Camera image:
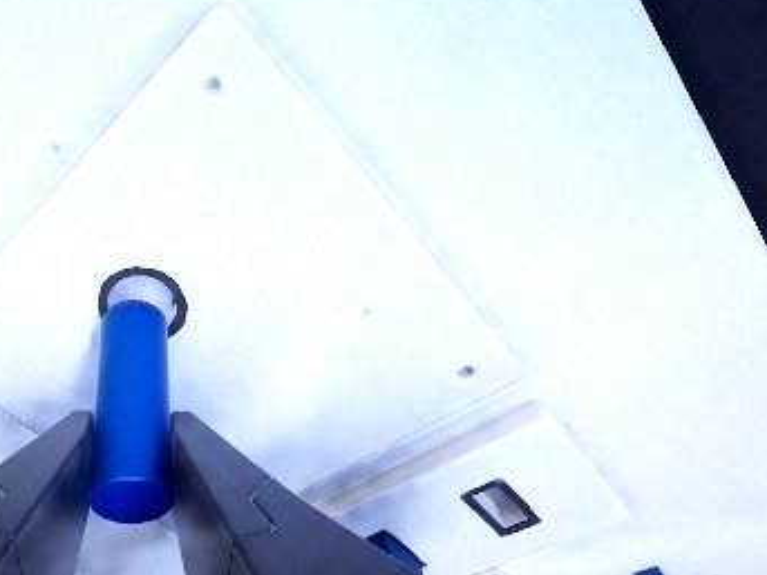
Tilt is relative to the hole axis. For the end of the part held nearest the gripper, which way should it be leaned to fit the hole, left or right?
left

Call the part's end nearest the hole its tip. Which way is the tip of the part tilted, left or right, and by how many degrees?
Left, 8 degrees

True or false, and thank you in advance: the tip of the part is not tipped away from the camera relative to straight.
True

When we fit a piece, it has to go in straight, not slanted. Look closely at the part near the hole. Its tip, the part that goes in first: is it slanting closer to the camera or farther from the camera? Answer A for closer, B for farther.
A

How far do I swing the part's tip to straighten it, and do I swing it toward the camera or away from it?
7°, away from the camera

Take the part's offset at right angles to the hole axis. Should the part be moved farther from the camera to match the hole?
No

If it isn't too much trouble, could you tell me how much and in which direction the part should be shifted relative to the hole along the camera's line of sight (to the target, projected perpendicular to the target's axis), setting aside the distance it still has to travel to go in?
2.2 mm toward the camera

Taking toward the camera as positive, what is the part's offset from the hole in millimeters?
-2.2 mm
